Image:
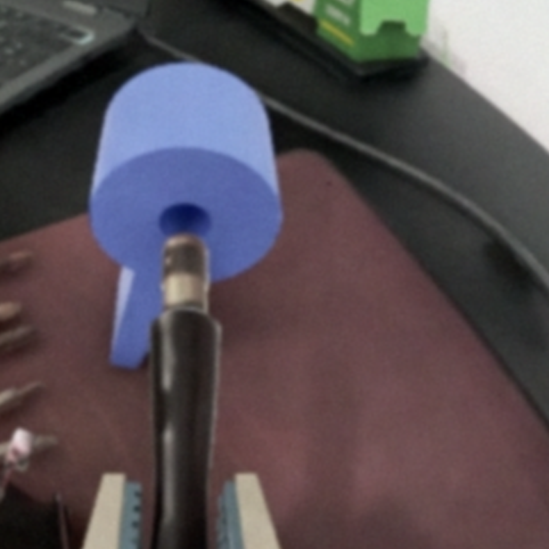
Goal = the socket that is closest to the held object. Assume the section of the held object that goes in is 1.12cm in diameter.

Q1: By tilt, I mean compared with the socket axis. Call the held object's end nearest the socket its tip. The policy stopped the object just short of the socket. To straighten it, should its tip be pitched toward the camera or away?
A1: Its tip should be pitched away from the camera.
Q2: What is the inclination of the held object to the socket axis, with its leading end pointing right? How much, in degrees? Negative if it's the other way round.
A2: -1
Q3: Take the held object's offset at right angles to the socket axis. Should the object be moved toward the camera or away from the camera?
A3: away from the camera
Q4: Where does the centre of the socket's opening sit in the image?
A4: (185, 222)
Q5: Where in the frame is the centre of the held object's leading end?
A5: (185, 244)
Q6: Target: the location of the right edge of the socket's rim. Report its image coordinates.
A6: (211, 223)
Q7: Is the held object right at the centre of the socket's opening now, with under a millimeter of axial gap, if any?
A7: no
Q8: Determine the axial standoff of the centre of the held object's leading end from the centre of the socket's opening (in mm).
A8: 11.7
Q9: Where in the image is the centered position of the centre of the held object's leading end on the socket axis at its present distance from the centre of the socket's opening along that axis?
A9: (184, 255)
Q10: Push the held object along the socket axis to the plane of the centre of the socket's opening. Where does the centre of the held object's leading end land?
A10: (185, 212)
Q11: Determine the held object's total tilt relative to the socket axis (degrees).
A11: 8
